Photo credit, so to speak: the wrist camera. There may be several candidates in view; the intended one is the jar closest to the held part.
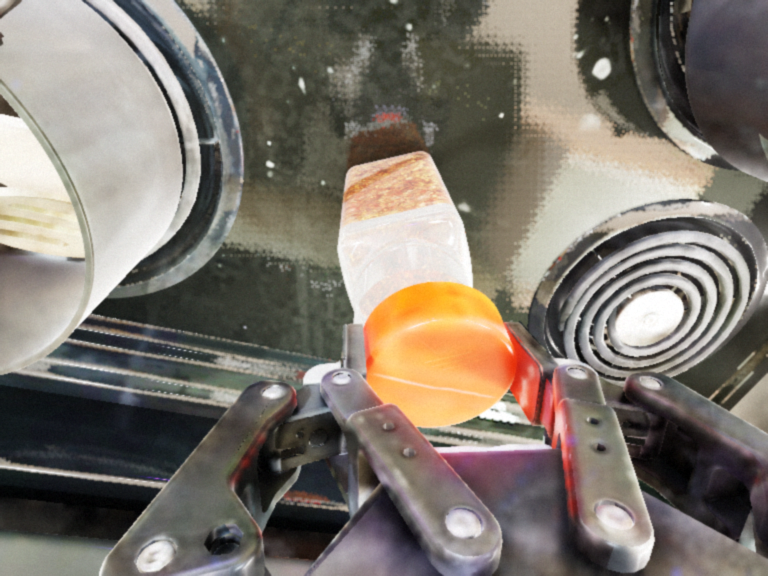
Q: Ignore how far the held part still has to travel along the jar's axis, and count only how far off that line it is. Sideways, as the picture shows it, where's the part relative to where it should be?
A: Too far right
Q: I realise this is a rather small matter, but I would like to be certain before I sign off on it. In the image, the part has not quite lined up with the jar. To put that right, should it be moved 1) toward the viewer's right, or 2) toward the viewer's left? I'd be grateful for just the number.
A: 2
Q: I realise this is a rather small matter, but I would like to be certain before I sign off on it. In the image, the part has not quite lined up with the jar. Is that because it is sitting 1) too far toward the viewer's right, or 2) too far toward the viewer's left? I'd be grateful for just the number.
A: 1
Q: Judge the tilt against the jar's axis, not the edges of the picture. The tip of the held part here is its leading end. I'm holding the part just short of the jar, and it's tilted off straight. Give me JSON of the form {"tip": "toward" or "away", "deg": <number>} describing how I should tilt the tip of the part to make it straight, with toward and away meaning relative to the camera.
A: {"tip": "away", "deg": 4}
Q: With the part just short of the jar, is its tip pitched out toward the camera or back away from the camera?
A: Out toward the camera
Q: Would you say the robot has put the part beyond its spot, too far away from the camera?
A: Yes
